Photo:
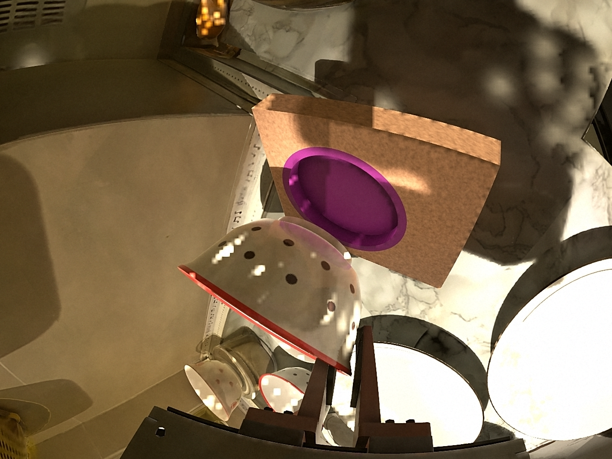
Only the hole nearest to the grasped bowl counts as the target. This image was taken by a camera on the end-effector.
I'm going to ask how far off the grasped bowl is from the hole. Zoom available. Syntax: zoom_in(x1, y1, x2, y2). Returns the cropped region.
zoom_in(190, 40, 500, 350)
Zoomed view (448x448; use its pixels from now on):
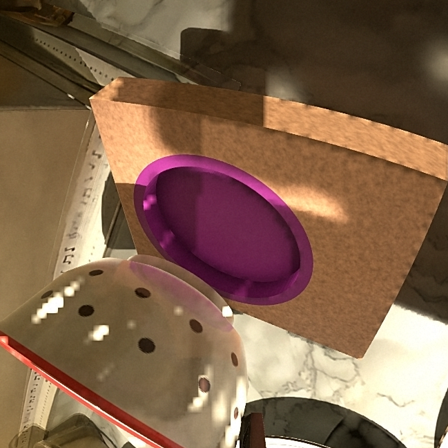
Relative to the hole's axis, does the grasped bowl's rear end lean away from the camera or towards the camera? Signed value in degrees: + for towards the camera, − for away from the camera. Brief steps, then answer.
If it were straight, the grasped bowl would be seen about 64° from end-on
It's seen about 69° from end-on
Its rear end leans 69 - 64 = 5° away from the camera, so its leading end points towards the camera
=> -5
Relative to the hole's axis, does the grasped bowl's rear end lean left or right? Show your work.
Leading end at x=178, y=295
50 mm back along its center line: x=116, y=393
If it were straight, that would be at x=113, y=390
The difference has a component of 4.7 px right
At about 2.53 px/mm, that's 4.7 / 2.53 = 1.9 mm
Its rear end leans asin(1.9 / 50) = 2° that way, so its leading end points left
=> Right
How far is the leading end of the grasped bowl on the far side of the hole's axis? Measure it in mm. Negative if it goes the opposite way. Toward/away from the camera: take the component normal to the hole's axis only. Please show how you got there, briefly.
Leading end at x=178, y=295, hole at x=217, y=239
Gap along the axis ≈ 25.0 mm
Pushed straight in, it lands at x=205, y=255
Its miss has a component of 19.6 px away from the camera
Scale that way ≈ 1.25 px/mm
Offset = 19.6 / 1.25 = 15.7 mm
=> 15.7
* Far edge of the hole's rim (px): x=192, y=275
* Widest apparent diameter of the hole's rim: 176 px
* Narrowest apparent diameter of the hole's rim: 104 px
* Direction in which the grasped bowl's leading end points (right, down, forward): [0.50, -0.77, 0.39]
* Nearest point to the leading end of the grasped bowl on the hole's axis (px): x=188, y=281
